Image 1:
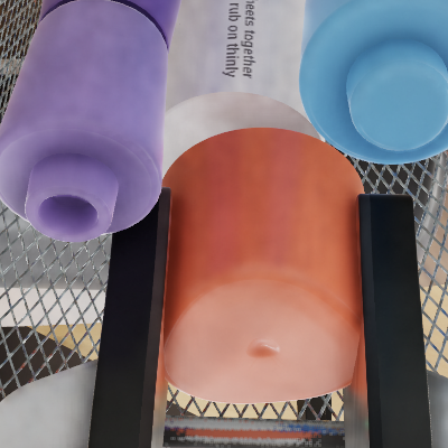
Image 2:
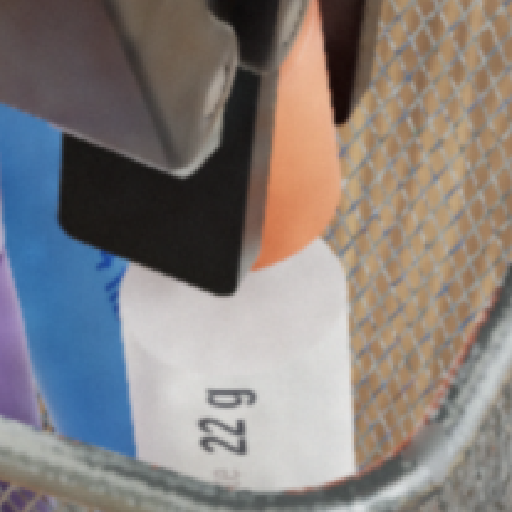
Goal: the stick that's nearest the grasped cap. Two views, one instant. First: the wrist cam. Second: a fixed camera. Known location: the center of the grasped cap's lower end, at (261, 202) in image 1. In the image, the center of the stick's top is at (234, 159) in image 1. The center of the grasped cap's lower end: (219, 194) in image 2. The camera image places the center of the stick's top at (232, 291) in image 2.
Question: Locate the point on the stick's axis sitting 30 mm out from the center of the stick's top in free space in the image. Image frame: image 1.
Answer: (225, 330)
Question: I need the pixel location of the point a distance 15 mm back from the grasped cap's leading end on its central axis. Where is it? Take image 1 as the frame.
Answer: (262, 288)
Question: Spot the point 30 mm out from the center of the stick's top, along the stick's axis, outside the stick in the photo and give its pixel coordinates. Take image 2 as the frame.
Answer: (216, 96)
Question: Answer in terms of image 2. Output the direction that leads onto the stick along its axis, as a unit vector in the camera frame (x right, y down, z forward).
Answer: [0.05, 0.70, 0.71]
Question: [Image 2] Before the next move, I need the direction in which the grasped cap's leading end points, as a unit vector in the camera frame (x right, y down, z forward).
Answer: [0.08, 0.73, 0.68]
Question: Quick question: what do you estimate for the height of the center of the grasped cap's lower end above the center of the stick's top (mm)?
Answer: 10.8
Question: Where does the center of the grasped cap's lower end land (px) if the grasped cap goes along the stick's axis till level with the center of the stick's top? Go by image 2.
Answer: (224, 261)
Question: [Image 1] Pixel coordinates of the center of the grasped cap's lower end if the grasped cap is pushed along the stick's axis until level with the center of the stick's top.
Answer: (263, 146)
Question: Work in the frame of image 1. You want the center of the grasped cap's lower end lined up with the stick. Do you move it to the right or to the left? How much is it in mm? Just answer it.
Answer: 4.0 mm left
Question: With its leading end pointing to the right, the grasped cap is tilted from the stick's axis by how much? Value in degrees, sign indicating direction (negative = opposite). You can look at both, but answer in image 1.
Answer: -1.4
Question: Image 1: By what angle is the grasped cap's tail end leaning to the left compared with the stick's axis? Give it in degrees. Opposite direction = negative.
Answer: -1.4
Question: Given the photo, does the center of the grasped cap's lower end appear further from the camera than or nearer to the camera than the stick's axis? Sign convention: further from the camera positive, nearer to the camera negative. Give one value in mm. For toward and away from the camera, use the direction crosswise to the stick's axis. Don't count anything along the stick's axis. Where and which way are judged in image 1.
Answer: -2.8
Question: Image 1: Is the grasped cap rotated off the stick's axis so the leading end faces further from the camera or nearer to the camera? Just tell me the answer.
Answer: Further
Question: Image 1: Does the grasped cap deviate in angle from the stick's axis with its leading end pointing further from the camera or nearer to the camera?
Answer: Further
